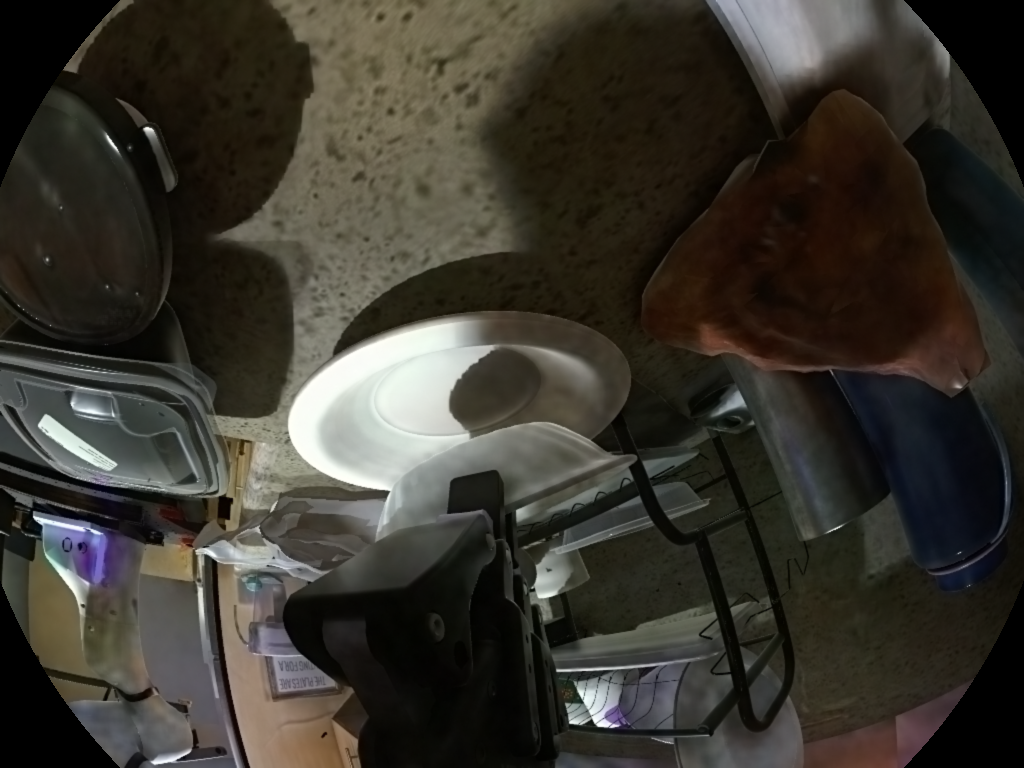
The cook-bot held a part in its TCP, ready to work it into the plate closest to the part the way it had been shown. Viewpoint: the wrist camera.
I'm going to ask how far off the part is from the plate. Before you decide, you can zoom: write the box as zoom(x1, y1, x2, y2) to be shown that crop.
zoom(240, 100, 810, 670)
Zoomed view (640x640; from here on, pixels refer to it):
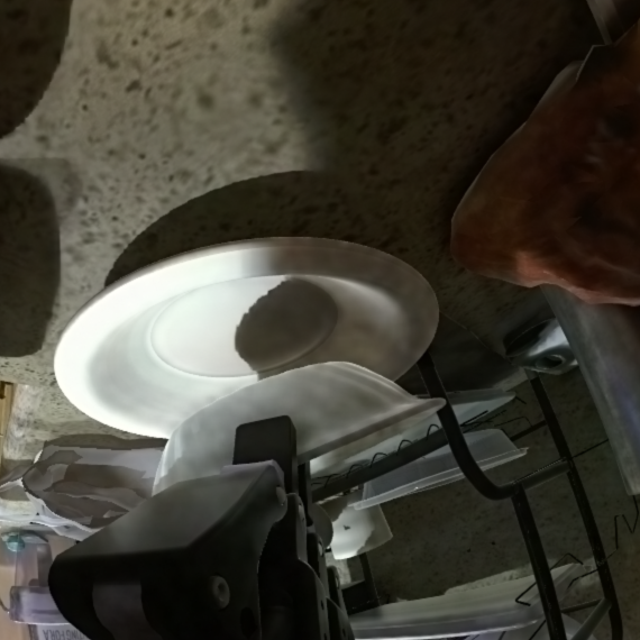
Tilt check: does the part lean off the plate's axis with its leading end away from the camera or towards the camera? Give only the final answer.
towards
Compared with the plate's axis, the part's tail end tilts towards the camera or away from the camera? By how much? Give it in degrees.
away, 8 degrees
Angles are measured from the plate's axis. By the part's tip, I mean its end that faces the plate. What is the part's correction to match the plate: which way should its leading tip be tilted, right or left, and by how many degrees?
Right, 11 degrees
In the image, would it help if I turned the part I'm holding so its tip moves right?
Yes
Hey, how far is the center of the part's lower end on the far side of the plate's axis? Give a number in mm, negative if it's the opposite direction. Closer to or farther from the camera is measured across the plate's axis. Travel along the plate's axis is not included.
-3.4
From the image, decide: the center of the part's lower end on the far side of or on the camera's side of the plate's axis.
camera's side
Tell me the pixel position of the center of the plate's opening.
[254, 382]
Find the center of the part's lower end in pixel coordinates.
[263, 404]
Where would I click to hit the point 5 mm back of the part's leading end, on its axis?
[266, 412]
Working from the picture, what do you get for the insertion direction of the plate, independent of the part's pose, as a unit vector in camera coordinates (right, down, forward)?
[-0.22, -0.83, 0.51]
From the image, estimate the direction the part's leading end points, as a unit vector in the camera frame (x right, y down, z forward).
[-0.39, -0.85, 0.36]
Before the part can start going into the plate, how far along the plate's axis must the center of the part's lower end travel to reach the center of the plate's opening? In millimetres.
16.1 mm
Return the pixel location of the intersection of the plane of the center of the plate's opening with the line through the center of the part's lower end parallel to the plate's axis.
[258, 379]
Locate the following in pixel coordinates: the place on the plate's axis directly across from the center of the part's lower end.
[258, 407]
